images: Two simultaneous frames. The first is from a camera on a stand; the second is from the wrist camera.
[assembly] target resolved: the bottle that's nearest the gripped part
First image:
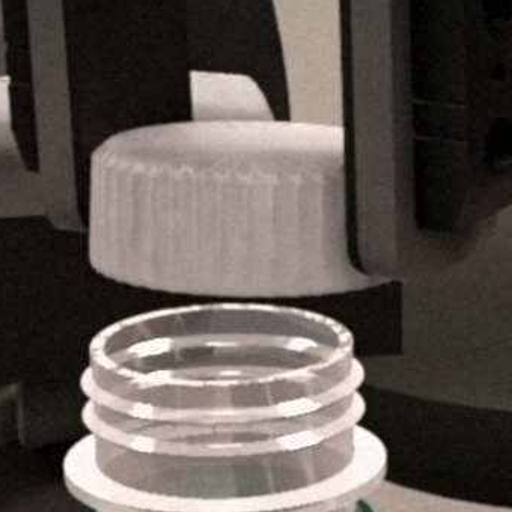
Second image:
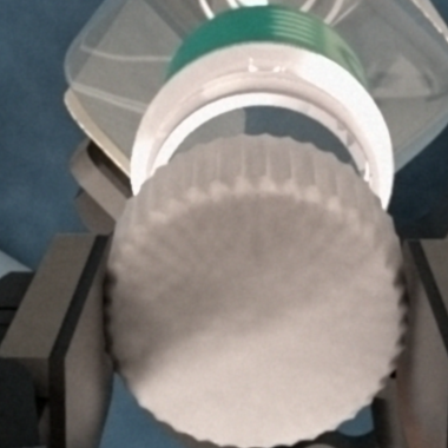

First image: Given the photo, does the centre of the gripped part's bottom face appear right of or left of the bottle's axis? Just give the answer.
right
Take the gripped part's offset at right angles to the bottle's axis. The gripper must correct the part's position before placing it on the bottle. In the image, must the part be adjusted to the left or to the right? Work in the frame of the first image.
To the left
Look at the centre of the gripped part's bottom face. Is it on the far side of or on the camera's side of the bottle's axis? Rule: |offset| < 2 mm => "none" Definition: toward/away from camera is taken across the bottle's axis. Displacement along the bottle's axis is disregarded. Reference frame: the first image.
far side
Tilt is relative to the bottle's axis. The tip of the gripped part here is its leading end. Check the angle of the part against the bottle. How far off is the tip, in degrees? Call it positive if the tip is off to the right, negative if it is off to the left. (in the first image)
-3°
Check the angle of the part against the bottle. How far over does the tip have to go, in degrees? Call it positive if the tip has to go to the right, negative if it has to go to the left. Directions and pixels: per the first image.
+3°
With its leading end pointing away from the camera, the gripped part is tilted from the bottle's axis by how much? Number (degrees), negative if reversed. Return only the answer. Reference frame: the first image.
-6
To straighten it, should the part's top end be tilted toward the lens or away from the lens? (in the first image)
Toward the lens, 6 degrees.
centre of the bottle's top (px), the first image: x=221, y=343
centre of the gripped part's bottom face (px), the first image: x=249, y=265
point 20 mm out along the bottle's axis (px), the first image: x=215, y=175
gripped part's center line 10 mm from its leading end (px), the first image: x=250, y=179
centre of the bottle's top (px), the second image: x=261, y=204
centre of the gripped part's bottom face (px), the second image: x=255, y=265
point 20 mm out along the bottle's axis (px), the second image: x=258, y=261
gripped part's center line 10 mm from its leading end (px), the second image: x=254, y=306
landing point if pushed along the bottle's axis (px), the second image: x=256, y=242
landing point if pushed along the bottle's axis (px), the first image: x=251, y=331
